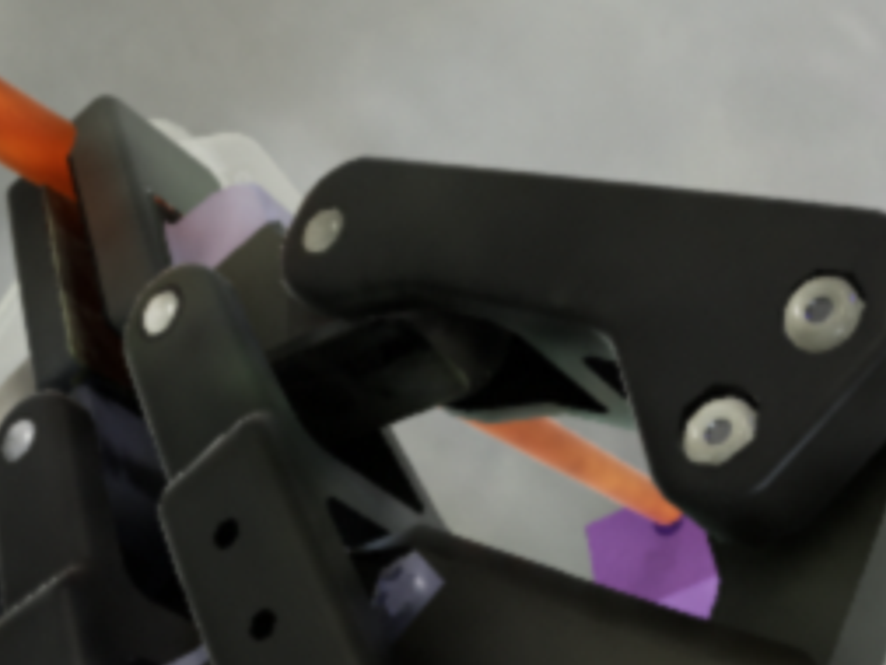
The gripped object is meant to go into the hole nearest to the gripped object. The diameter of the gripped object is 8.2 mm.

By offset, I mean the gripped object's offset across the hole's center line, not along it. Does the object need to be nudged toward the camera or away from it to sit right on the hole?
Away from it

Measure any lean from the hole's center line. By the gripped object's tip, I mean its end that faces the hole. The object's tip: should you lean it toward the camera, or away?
toward

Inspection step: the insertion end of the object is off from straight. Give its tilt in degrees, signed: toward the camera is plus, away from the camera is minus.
-16°
